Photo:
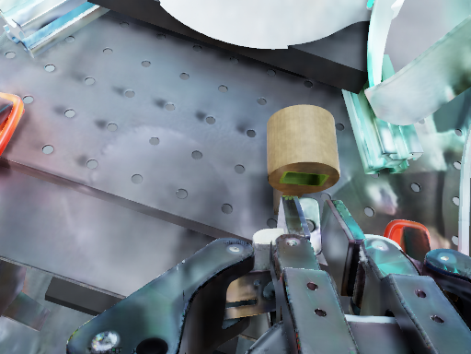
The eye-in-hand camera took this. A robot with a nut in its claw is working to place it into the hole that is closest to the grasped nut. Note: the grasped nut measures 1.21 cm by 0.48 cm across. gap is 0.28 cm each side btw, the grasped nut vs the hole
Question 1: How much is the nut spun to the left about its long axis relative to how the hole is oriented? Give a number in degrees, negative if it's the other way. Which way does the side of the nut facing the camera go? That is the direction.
14
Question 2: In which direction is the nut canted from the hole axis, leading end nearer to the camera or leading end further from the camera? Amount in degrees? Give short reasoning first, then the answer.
Leading end at (304, 198)
10 mm back along its center line: (306, 220)
If it were straight, that would be at (306, 220)
The difference has a component of 0.9 px further from the camera
At about 0.84 px/mm, that's 0.9 / 0.84 = 1.1 mm
Its tail end leans asin(1.1 / 10) = 6° that way, so its leading end points nearer to the camera
Answer: Nearer, 6°
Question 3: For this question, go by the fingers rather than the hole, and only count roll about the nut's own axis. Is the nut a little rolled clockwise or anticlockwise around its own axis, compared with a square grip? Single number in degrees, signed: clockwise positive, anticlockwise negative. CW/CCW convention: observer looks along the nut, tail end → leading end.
-7
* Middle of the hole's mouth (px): (303, 179)
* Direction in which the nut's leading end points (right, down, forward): [0.00, -0.93, 0.37]
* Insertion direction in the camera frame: [0.02, -0.89, 0.46]
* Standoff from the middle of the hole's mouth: 8.5 mm
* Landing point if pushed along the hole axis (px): (303, 181)
